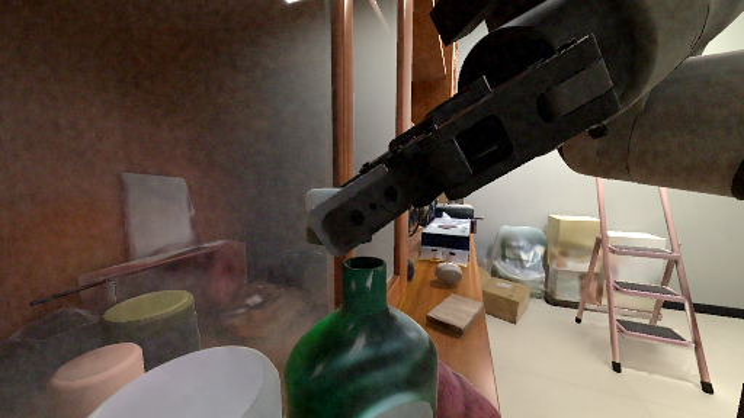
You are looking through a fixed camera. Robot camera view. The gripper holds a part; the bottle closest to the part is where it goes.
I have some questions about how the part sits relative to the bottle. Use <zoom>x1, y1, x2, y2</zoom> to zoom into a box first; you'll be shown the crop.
<zoom>280, 140, 430, 290</zoom>
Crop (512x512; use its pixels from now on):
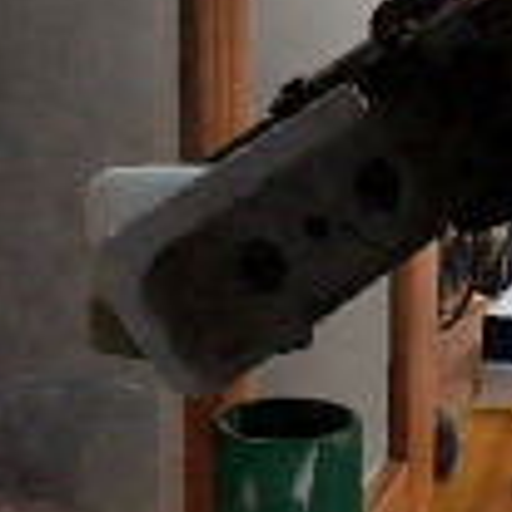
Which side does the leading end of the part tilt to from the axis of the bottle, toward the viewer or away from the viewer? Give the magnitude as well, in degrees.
toward, 5°
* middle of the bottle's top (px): [286, 419]
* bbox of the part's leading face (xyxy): [87, 327, 313, 360]
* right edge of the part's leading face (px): [313, 341]
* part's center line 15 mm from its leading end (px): [202, 235]
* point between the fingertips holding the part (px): [165, 284]
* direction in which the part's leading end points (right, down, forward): [-0.01, 1.00, 0.03]
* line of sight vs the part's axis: 81°
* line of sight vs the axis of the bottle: 71°
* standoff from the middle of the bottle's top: 12.5 mm
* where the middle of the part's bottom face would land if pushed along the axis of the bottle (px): [203, 427]
